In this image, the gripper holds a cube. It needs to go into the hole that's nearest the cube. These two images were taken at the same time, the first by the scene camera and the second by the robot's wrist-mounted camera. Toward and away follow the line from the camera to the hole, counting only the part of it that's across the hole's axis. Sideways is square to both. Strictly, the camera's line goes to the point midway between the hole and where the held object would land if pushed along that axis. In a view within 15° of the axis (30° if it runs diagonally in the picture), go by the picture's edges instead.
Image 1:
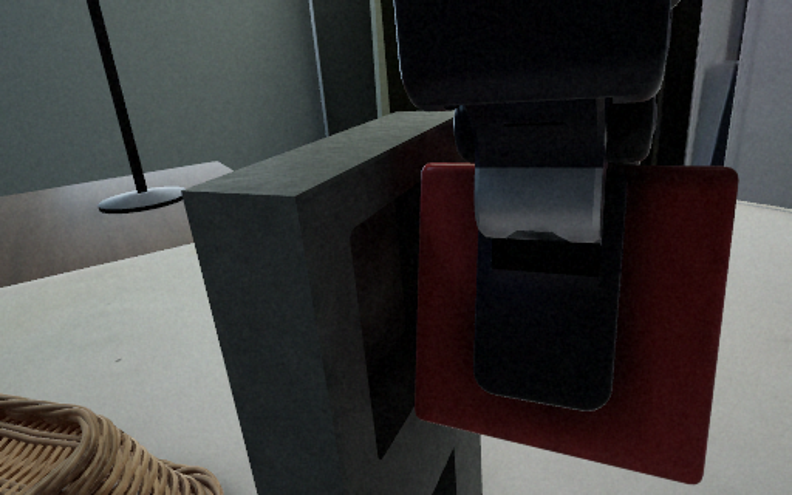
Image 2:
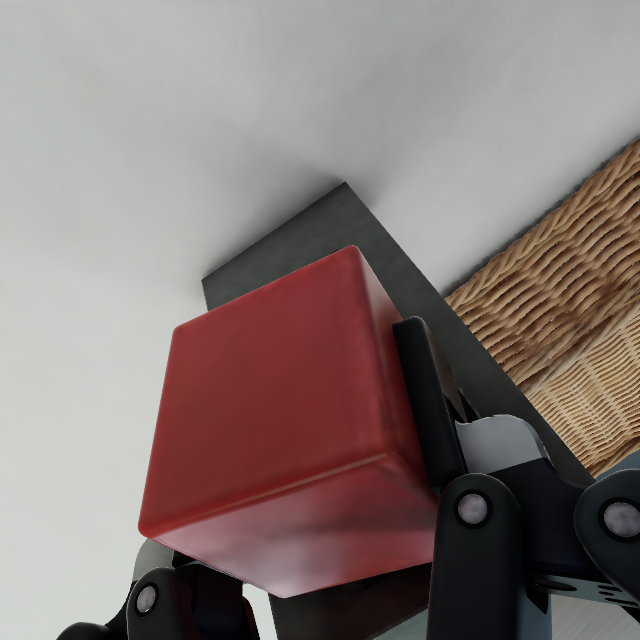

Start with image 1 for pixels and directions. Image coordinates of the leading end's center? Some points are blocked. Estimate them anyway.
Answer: [456, 274]
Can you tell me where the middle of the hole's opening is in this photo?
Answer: [417, 298]
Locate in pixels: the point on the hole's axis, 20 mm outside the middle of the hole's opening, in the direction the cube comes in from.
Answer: [505, 309]
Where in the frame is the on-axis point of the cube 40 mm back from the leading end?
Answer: [648, 295]
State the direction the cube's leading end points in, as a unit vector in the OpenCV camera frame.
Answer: [-0.90, -0.08, 0.42]
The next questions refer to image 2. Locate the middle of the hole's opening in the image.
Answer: [394, 458]
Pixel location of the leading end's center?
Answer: [362, 473]
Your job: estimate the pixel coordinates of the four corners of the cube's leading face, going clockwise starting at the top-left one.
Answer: [278, 421], [432, 364], [485, 550], [281, 601]
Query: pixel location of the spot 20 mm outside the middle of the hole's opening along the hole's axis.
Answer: [363, 424]
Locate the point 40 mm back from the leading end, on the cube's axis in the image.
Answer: [280, 395]
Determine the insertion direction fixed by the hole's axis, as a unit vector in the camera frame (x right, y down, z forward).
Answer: [0.47, 0.59, 0.65]
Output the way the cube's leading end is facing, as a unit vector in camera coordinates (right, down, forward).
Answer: [0.47, 0.59, 0.65]
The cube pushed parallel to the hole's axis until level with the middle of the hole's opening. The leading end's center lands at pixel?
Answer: [373, 483]
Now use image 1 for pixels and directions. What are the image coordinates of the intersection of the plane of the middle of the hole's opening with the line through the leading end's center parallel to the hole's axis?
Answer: [429, 271]
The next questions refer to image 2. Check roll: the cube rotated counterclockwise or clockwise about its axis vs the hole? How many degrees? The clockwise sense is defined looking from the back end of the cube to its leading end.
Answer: Clockwise, 15°
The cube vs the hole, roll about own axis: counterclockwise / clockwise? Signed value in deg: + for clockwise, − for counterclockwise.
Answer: 15
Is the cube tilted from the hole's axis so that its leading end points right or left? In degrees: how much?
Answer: 0°
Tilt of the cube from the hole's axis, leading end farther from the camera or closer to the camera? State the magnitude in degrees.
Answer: 0°
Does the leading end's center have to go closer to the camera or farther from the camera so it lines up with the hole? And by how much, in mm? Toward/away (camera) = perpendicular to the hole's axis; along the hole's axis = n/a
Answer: Farther, 0.5 mm
